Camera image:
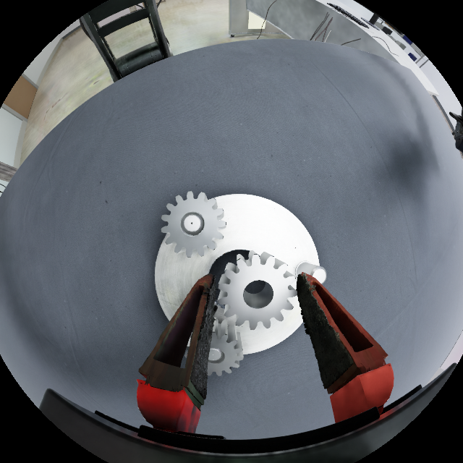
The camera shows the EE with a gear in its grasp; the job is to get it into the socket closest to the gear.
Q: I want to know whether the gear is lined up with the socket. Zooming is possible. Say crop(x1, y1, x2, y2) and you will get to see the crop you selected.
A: crop(160, 220, 310, 370)
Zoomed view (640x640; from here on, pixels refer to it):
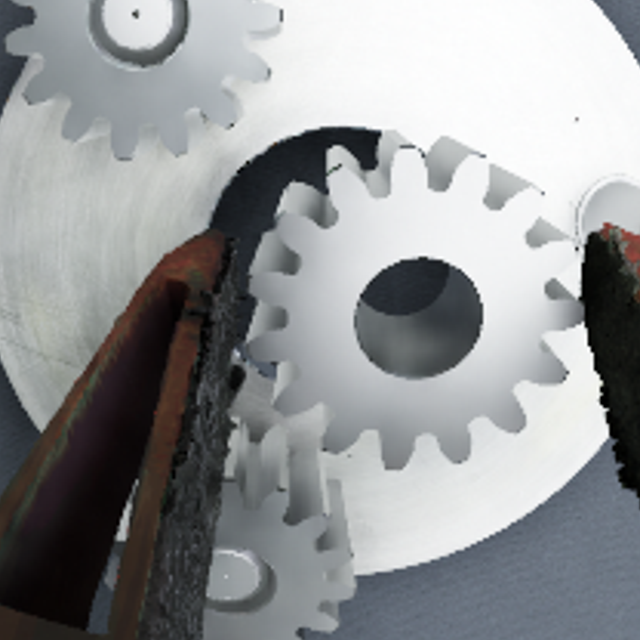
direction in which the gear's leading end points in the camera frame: [0.03, 0.03, 1.00]
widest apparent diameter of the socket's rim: 276 px
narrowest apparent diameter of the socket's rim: 264 px
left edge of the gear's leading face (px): (260, 267)
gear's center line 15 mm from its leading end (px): (410, 296)
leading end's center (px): (400, 268)
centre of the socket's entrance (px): (341, 266)
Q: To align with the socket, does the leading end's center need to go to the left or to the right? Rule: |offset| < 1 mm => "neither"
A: left
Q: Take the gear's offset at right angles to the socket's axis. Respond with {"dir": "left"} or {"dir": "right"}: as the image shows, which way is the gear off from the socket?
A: {"dir": "right"}
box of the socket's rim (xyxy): [203, 128, 477, 393]
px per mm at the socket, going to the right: 5.5
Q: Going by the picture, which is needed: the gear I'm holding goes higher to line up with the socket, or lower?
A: lower
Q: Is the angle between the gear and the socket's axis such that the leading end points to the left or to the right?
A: right
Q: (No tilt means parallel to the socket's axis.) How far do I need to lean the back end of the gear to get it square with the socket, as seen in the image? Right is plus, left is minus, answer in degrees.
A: 4°
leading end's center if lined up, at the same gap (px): (354, 301)
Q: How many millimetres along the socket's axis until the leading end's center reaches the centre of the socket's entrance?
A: Can't tell exactly when looking along the axis: roughly 18 to 33 mm. A side view would settle it.
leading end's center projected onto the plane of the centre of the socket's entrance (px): (379, 238)
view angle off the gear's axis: 15 degrees
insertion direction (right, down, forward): [-0.04, 0.05, 1.00]
